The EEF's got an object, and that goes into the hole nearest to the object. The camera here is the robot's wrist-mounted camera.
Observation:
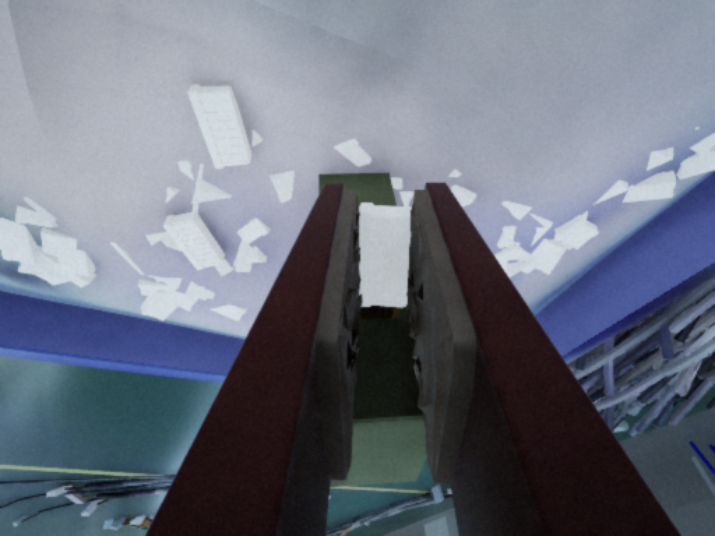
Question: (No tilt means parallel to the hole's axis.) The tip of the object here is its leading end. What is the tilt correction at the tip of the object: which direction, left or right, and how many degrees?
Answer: Left, 4°
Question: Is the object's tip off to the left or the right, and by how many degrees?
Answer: The right, 4°
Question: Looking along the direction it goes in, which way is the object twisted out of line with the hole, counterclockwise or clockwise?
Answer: It's twisted 13° clockwise out of line.
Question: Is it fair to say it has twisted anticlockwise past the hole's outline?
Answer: No
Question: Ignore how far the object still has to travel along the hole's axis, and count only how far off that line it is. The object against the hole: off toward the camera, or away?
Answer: away
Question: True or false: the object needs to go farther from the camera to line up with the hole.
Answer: False
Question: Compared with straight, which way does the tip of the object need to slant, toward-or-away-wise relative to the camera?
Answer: Away from the camera
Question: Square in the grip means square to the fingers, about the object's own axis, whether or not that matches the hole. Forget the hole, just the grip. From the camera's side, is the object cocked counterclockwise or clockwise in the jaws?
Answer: clockwise
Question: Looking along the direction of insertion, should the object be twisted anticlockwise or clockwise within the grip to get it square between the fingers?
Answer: anticlockwise
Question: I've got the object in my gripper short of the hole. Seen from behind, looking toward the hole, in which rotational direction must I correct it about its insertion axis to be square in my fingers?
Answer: Counter-clockwise
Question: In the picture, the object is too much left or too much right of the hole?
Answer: Too much right
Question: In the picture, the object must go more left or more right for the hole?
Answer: More left
